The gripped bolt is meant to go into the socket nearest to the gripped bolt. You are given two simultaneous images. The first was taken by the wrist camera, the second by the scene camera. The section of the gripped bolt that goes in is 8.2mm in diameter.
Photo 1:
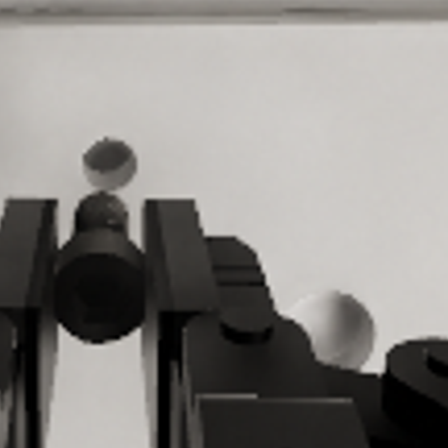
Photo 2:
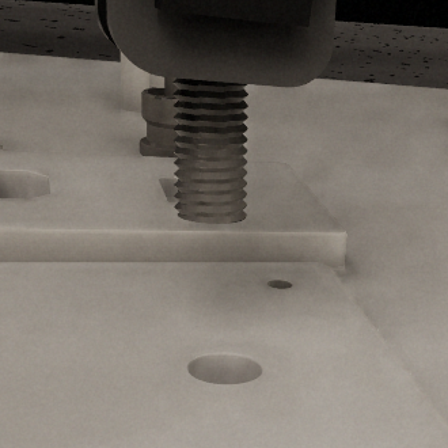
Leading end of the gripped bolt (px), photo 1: (101, 216)
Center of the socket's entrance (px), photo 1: (109, 165)
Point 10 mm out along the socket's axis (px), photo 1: (114, 185)
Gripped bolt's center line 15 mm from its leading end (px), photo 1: (100, 257)
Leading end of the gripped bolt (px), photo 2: (211, 216)
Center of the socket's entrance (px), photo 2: (225, 367)
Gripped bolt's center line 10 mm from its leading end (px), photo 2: (211, 130)
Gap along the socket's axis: 0.0189 m
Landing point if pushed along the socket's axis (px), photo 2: (208, 358)
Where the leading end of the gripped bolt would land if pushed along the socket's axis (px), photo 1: (91, 175)

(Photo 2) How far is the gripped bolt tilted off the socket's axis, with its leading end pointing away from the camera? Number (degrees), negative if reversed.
-5

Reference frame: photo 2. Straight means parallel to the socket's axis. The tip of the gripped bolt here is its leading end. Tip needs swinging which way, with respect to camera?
Away from the camera.

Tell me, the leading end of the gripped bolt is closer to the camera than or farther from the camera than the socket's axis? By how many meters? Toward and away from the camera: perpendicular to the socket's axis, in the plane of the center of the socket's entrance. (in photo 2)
0.0025 m farther

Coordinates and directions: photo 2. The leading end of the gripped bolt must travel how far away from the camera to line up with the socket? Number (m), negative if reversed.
-0.0025

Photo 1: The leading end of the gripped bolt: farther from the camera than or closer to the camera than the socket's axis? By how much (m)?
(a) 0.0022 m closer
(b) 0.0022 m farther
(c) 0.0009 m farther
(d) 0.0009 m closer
c

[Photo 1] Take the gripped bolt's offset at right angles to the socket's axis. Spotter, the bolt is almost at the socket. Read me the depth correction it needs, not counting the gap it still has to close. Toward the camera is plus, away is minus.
+0.9 mm
